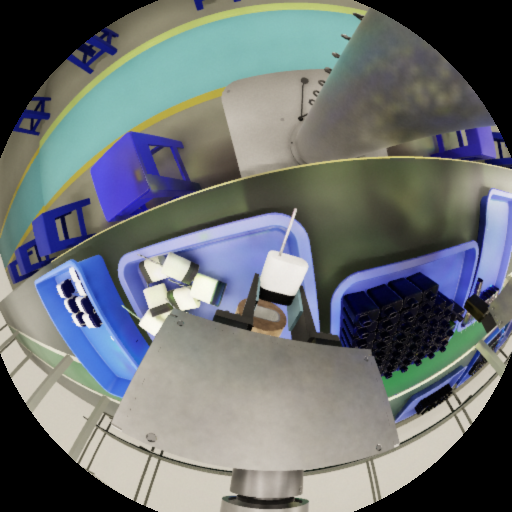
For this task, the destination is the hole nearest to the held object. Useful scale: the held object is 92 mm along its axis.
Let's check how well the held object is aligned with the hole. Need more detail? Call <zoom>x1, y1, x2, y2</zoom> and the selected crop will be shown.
<zoom>210, 180, 410, 380</zoom>
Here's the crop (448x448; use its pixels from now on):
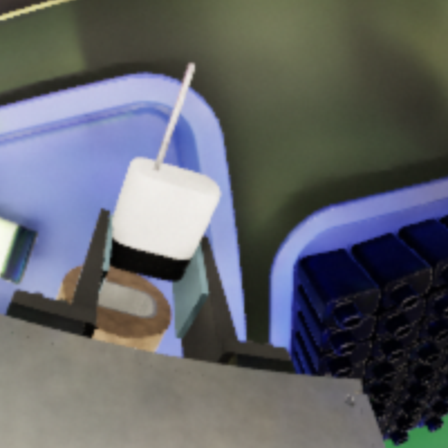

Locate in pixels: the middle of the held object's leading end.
(142, 262)

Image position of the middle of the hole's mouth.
(118, 297)

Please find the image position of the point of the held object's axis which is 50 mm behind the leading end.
(179, 168)

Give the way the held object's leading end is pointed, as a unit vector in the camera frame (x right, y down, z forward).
[-0.26, 0.87, 0.42]

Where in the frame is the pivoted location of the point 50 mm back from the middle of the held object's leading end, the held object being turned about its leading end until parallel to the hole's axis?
(183, 165)

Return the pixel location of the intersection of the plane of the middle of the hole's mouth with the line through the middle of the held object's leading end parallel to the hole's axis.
(117, 319)

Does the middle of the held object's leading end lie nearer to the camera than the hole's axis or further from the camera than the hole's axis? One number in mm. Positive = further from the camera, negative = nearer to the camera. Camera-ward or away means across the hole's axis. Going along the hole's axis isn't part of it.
-18.6

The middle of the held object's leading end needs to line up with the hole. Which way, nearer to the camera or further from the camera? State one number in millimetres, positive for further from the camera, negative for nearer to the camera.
+18.6

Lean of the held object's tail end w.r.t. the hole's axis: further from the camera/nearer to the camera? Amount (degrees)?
Nearer, 6 degrees

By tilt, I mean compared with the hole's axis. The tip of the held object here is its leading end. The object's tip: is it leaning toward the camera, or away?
away
